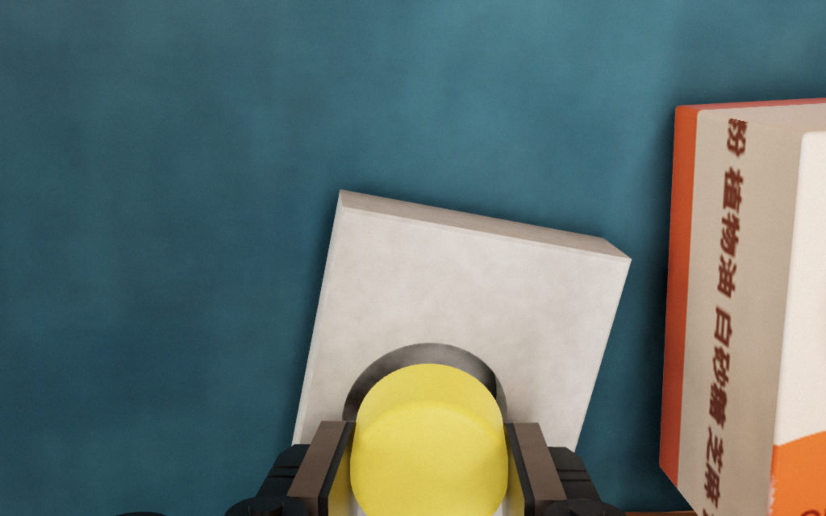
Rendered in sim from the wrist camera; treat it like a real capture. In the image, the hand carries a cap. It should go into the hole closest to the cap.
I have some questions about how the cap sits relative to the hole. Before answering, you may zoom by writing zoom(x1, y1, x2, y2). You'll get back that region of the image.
zoom(290, 196, 610, 516)
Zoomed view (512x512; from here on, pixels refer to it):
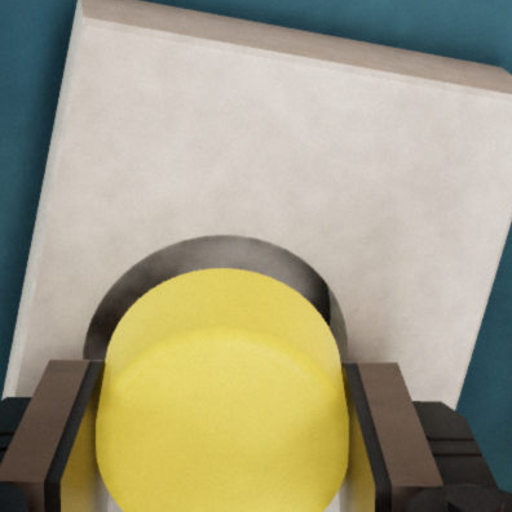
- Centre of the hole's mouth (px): (216, 358)
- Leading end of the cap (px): (222, 375)
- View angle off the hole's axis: 29 degrees
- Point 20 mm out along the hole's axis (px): (239, 440)
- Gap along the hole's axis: 3 mm
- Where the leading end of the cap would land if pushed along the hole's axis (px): (219, 362)

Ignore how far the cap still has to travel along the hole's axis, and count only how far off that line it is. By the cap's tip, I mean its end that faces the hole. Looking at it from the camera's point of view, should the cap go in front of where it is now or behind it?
front

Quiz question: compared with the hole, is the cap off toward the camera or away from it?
Away from it

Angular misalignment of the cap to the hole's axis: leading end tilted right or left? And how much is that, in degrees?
8 degrees right

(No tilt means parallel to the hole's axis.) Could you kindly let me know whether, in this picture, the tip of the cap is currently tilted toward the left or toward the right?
The tip is tilted toward the right.
